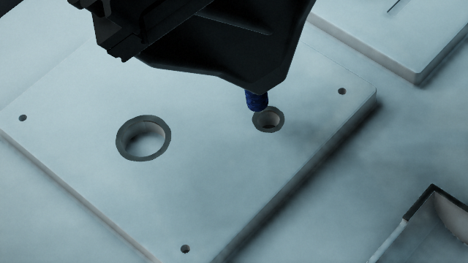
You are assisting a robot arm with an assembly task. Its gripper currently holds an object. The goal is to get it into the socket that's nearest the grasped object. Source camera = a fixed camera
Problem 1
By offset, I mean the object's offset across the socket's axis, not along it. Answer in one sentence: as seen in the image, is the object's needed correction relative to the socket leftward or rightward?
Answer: Its needed correction is rightward.

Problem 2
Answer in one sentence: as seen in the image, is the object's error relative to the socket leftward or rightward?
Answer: Its error is leftward.

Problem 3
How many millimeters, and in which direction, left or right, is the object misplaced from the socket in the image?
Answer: 4 mm, left

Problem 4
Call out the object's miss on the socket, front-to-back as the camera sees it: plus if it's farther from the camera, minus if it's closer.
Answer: -1 mm

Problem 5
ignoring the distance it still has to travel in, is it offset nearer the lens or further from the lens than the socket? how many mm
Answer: nearer the lens, 1 mm
